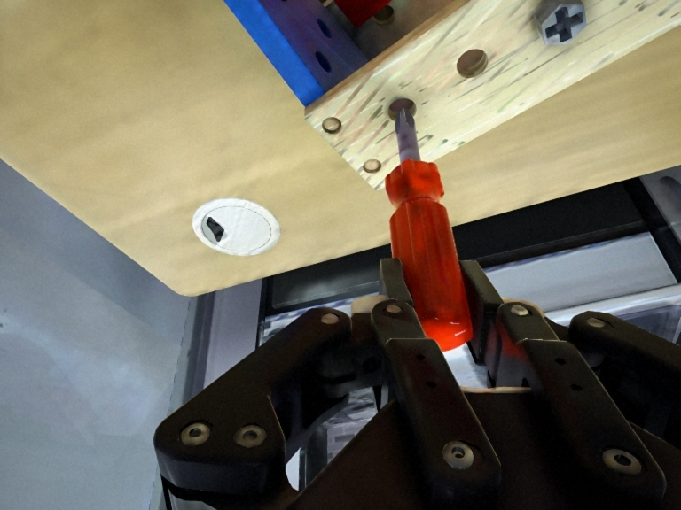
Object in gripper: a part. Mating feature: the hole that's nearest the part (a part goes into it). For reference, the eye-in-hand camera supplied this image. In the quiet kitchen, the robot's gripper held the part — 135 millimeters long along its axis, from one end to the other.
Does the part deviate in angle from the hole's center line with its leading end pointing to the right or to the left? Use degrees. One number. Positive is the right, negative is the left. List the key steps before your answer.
Leading end at (402, 111)
50 mm back along its center line: (412, 173)
If it were straight, that would be at (414, 177)
The difference has a component of 1.6 px to the left
At about 2.27 px/mm, that's 1.6 / 2.27 = 0.7 mm
Its tail end leans asin(0.7 / 50) = 1° that way, so its leading end points to the right
So: 1
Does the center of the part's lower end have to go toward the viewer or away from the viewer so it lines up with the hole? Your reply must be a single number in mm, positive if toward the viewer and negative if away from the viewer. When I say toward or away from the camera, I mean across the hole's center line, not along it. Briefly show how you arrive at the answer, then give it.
Leading end at (402, 111), hole at (402, 110)
Gap along the axis ≈ 5.1 mm
Pushed straight in, it lands at (401, 105)
Its miss has a component of 5.6 px toward the viewer
Scale that way ≈ 1.61 px/mm
Offset = 5.6 / 1.61 = 3.5 mm
So: -3.5
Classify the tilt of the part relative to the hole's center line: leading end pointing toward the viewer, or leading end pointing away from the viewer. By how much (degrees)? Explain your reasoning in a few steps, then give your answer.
If it were straight, the part would be seen about 36° from end-on
It's seen about 33° from end-on
Its tail end leans 36 - 33 = 3° toward the viewer, so its leading end points away from the viewer
So: away, 3°
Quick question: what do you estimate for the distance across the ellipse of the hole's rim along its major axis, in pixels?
28 px
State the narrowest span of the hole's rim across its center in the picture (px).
23 px
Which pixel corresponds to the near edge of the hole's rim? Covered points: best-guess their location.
(400, 98)
